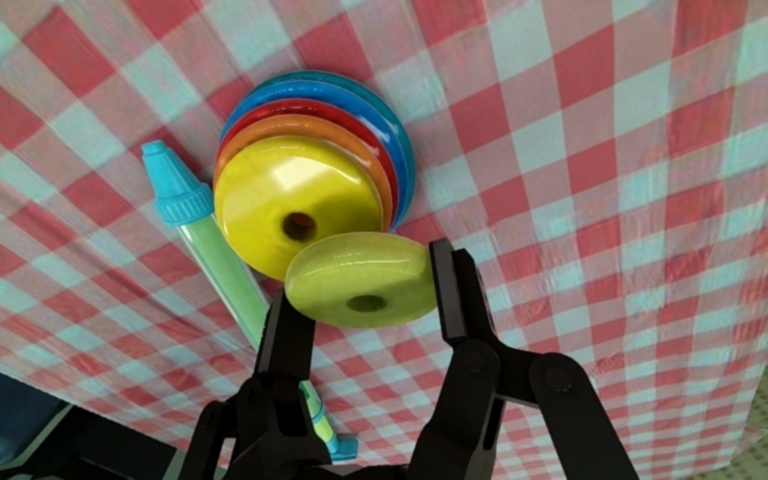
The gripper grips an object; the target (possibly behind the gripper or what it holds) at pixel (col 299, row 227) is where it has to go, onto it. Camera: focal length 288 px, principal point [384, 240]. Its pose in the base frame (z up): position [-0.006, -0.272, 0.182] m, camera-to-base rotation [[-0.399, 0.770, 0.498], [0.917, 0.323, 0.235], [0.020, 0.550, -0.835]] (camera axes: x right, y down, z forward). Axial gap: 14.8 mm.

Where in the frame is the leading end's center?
[367, 273]
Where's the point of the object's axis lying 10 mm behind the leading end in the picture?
[366, 294]
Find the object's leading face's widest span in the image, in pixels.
146
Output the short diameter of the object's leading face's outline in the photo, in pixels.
75
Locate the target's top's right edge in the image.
[376, 244]
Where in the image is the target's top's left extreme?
[214, 208]
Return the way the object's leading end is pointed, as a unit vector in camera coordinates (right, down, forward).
[-0.03, -0.80, 0.60]
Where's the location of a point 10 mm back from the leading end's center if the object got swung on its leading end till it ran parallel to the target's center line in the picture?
[366, 289]
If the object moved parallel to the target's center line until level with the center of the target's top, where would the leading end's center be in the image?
[367, 253]
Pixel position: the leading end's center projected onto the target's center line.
[290, 245]
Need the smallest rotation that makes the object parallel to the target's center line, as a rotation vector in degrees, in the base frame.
[9, -18, 0]
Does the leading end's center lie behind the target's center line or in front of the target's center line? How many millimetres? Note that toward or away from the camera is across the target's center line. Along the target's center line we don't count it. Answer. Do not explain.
6.6 mm behind
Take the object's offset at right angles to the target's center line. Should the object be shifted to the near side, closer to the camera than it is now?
Yes
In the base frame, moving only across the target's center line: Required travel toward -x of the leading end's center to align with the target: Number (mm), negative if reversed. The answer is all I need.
1.9
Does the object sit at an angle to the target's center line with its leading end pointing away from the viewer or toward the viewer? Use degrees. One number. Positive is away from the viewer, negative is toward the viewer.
-19.1
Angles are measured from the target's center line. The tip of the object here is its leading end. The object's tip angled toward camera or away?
toward
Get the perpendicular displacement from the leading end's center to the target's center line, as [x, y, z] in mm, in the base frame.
[-1.9, -34.3, 0.0]
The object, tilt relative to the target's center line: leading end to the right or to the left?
Left
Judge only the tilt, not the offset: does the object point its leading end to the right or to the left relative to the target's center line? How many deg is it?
5.9 deg left
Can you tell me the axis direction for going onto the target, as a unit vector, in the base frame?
[0.00, 0.00, -1.00]
